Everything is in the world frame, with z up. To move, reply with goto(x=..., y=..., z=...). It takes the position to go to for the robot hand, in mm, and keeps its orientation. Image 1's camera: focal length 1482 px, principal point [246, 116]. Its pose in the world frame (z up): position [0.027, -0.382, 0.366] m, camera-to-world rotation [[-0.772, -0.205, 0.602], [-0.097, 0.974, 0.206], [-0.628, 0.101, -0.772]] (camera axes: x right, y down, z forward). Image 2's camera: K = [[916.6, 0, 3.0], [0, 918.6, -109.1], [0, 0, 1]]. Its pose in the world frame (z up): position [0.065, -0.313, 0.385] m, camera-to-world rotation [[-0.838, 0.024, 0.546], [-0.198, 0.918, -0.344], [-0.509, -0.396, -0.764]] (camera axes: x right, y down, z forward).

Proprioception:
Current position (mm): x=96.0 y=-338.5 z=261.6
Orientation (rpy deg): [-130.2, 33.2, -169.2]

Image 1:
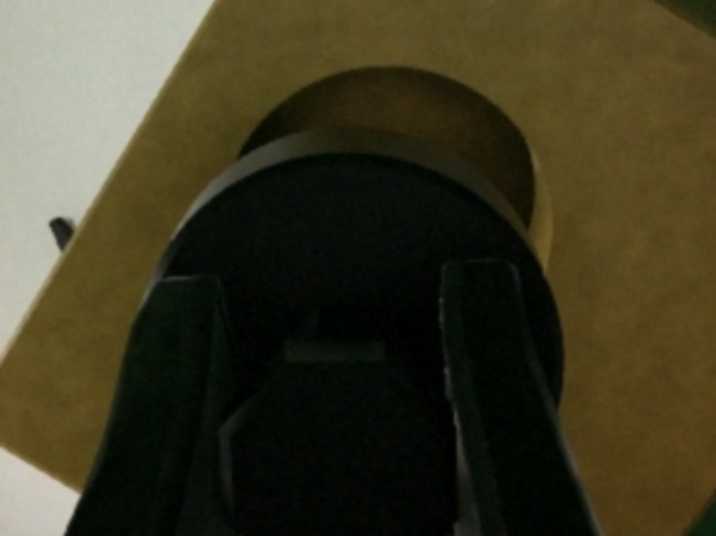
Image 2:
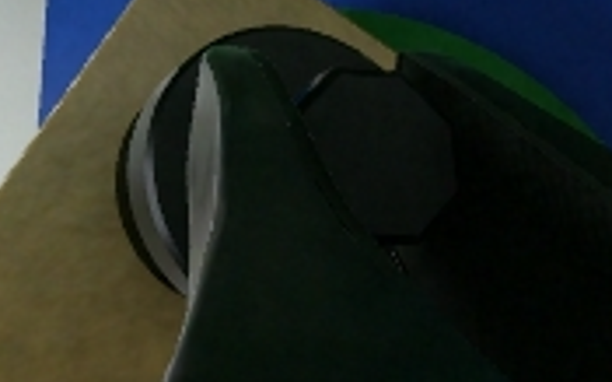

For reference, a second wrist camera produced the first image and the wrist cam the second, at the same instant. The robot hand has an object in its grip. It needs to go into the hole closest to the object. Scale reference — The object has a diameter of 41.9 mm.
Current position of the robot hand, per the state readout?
x=96.0 y=-338.5 z=261.6
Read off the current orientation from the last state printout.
[-130.2, 33.2, -169.2]
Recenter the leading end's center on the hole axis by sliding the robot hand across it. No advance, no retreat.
goto(x=92.5, y=-339.5, z=259.2)
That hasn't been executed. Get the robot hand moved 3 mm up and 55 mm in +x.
goto(x=151.0, y=-338.5, z=264.6)
